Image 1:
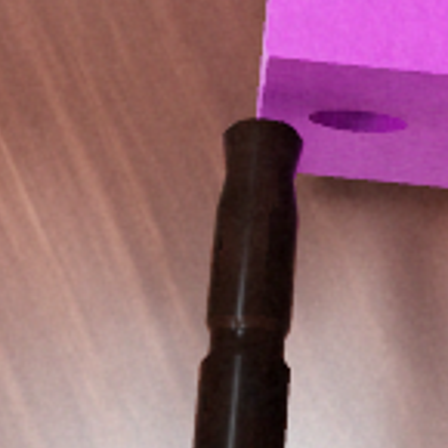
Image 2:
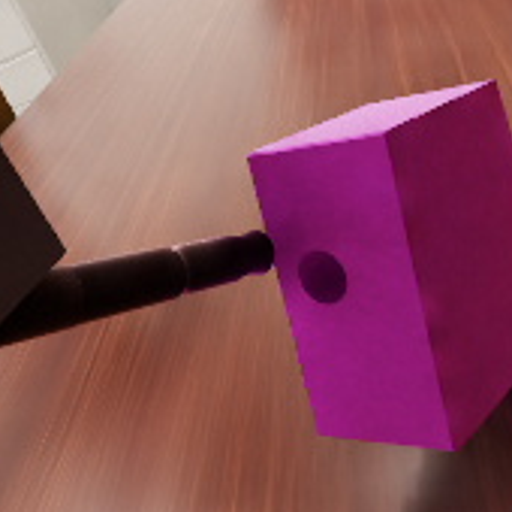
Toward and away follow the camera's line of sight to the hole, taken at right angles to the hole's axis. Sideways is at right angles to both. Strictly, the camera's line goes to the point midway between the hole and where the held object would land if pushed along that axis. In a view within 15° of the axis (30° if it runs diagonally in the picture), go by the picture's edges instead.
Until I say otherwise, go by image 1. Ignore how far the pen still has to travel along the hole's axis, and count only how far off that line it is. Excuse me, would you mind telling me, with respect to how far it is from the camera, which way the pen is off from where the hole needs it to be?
Too near the camera
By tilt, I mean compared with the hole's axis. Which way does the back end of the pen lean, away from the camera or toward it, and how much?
Toward the camera, 11 degrees.
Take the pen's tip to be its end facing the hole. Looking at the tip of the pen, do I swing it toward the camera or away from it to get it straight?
Toward
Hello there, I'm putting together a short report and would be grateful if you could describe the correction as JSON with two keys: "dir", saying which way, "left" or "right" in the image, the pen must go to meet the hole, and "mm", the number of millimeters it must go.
{"dir": "right", "mm": 9.4}
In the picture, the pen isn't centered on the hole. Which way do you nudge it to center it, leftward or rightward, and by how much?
Rightward, 9.4 mm
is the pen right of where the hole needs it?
no
